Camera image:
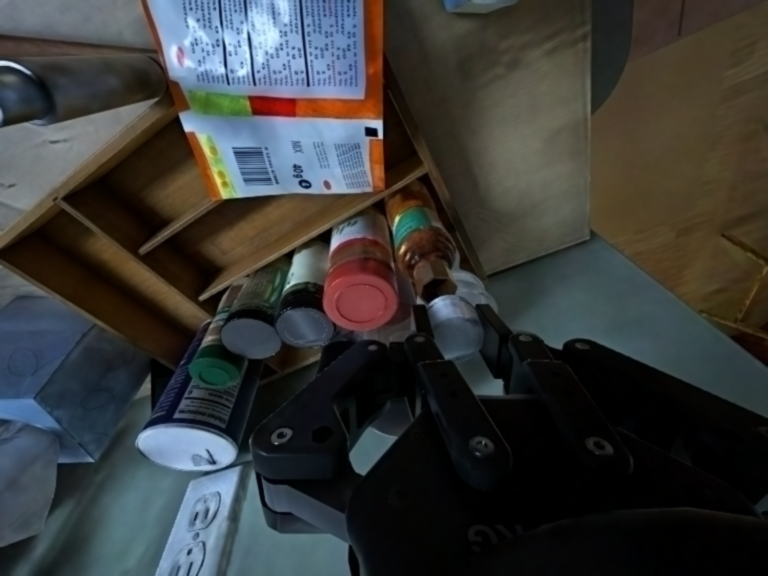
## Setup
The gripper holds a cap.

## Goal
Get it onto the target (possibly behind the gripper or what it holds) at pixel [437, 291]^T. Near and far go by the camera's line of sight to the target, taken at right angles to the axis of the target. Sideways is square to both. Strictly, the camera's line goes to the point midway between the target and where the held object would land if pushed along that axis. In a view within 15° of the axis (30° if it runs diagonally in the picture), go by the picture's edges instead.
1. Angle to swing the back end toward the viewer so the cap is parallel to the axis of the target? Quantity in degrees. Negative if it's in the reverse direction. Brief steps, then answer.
If it were straight, the cap would be seen about 45° from end-on
It's seen about 33° from end-on
Its back end leans 45 - 33 = 12° toward the viewer, so its leading end points away from the viewer
=> -12
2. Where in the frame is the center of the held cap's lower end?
(448, 318)
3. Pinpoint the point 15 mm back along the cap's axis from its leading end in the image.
(454, 334)
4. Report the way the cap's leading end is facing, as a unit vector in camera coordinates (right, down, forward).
[0.01, -0.43, 0.90]
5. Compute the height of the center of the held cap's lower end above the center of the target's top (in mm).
26.5
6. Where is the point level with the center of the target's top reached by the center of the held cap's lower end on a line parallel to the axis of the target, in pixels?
(438, 289)
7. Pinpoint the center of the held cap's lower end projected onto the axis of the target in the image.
(447, 321)
